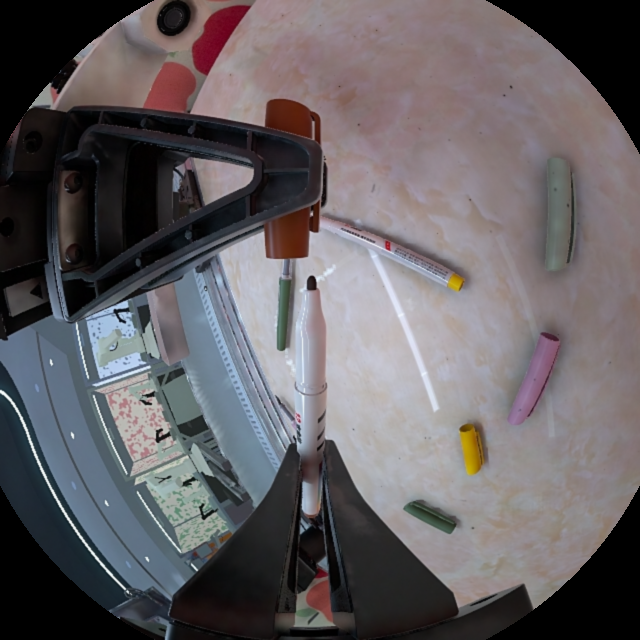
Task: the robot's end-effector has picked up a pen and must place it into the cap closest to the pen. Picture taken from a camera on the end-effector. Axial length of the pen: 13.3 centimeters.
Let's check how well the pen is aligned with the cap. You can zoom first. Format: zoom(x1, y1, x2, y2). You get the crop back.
zoom(260, 250, 400, 390)
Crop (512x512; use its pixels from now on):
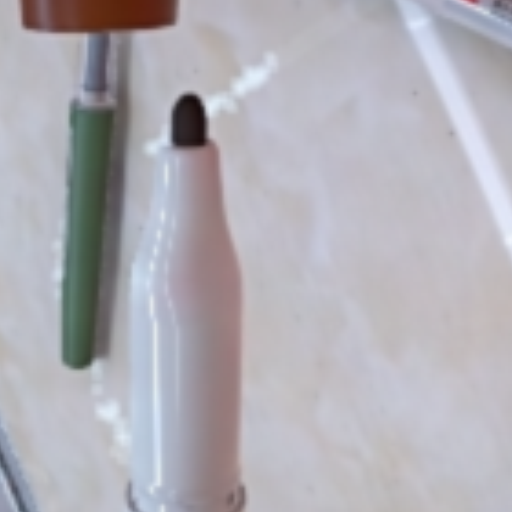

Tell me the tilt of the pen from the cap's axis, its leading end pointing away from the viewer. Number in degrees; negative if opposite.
-4.5

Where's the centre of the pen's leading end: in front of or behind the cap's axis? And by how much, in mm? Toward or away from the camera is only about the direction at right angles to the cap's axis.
Hard to tell from this view: probably between 12 mm in front and 1 mm in front. I'd look again from closer, or from another side.

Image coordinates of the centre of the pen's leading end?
(189, 92)

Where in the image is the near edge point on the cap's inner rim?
(96, 32)

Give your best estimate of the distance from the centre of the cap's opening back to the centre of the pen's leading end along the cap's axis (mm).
4 mm
